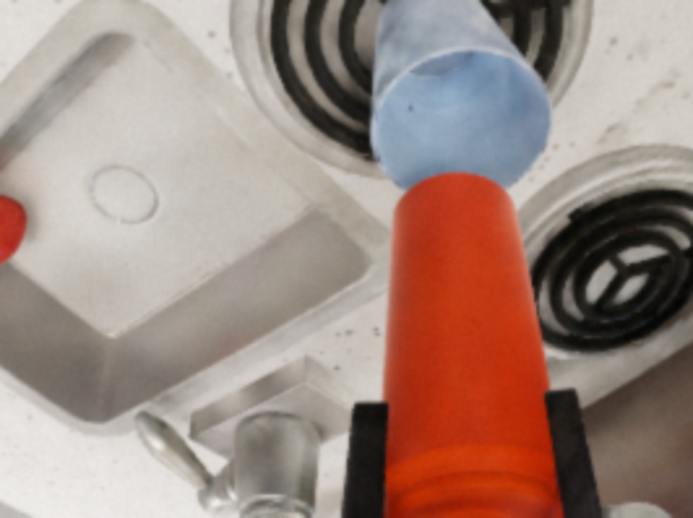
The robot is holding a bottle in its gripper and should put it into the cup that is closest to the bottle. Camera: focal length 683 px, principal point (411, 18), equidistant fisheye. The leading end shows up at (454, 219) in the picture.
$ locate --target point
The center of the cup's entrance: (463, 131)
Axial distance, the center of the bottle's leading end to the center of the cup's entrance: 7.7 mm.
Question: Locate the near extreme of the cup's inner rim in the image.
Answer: (441, 54)
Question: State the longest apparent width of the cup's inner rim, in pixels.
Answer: 176 px
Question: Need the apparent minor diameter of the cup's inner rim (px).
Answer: 147 px
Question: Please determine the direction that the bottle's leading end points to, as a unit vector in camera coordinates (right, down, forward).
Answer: [0.01, -0.38, 0.93]
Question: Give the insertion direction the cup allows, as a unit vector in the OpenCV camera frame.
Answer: [-0.11, -0.37, 0.92]
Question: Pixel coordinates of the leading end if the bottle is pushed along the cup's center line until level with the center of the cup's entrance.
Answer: (450, 202)
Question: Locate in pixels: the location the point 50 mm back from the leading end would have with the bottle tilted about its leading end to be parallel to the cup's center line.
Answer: (493, 363)
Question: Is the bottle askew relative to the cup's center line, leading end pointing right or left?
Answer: right
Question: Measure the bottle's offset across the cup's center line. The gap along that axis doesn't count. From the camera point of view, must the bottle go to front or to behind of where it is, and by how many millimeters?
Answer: To front, 21.4 mm
